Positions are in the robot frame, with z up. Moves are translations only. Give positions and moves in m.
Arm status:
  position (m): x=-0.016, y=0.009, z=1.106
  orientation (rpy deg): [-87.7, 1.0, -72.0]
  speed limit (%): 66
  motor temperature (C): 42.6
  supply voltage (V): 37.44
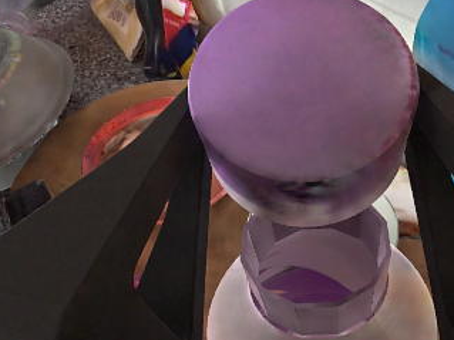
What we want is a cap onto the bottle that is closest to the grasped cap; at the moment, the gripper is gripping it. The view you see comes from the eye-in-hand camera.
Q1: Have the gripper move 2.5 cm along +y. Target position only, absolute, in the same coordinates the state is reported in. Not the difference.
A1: x=-0.016, y=0.034, z=1.106

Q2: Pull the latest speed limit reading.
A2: 66%
